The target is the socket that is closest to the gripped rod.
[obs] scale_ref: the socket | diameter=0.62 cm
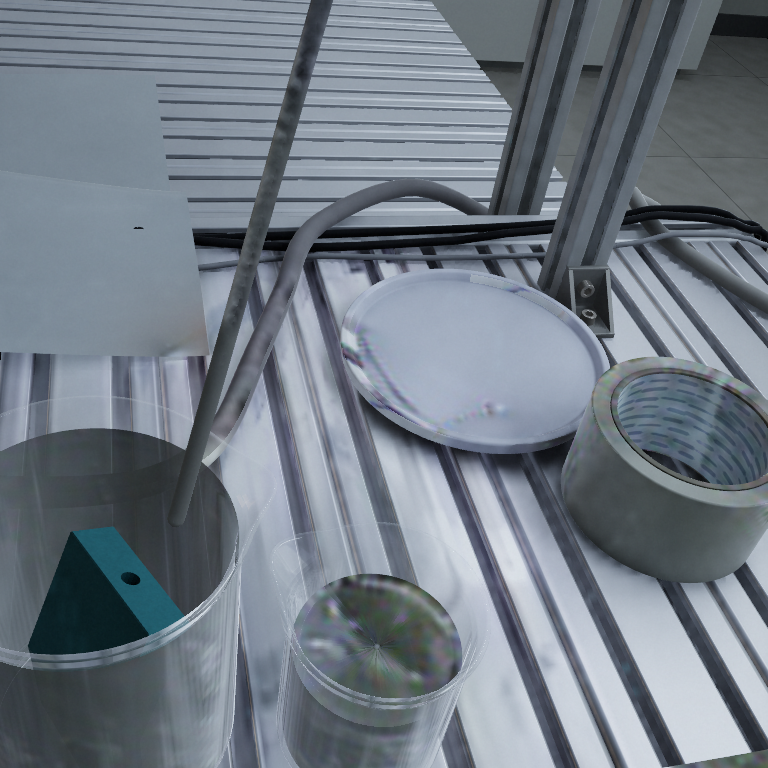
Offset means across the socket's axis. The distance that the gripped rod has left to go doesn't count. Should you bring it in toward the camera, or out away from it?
In toward the camera
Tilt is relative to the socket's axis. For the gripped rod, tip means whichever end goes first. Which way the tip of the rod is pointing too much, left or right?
It points too much to the right.
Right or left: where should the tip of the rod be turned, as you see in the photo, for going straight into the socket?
left
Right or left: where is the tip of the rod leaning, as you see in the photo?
right
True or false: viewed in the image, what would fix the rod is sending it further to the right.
False
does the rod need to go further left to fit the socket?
yes
